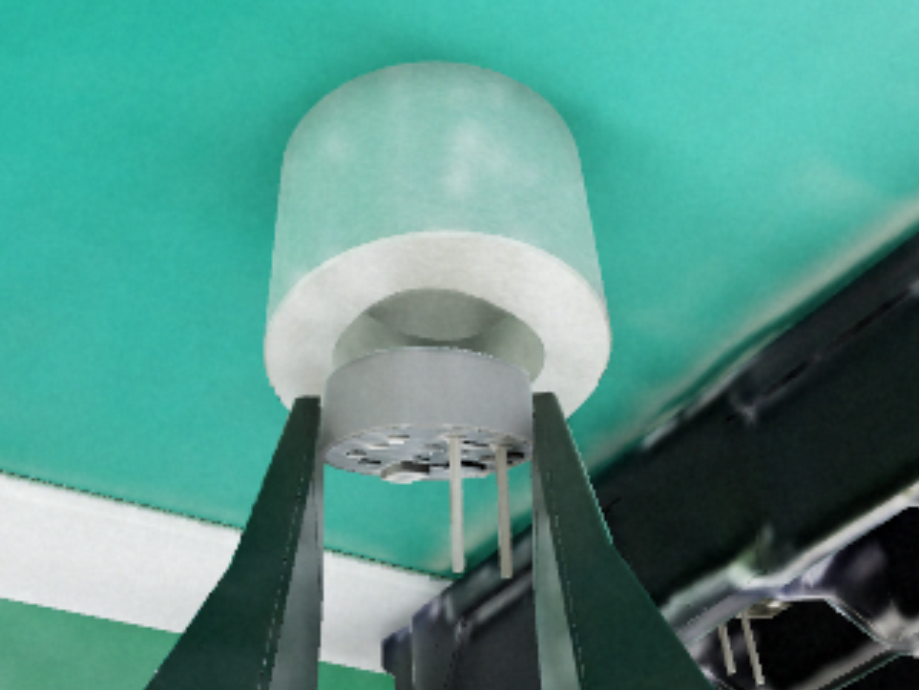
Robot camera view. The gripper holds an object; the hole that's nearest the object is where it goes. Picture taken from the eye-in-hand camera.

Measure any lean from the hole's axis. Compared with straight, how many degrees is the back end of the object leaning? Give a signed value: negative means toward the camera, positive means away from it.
+21°

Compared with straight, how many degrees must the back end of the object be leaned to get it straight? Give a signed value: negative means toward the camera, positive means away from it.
-21°

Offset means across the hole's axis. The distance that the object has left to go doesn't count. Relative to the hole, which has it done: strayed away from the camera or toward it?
toward

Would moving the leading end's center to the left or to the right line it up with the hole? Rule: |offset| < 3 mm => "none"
none

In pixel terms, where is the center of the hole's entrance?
(440, 359)

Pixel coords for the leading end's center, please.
(428, 376)

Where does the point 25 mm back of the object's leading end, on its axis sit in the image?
(432, 574)

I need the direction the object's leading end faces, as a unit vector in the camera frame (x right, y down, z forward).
[-0.06, -0.88, 0.48]

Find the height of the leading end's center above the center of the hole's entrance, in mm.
5 mm

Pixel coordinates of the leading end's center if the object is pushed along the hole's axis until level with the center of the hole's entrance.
(427, 347)
